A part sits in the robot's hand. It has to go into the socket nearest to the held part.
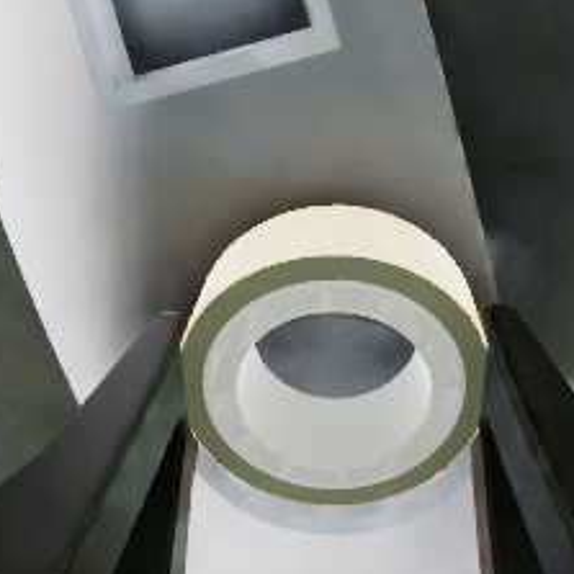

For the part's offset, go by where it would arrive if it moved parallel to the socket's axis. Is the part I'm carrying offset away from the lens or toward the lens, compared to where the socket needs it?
It's offset toward the lens.

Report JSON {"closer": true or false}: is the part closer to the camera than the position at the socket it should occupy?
{"closer": true}
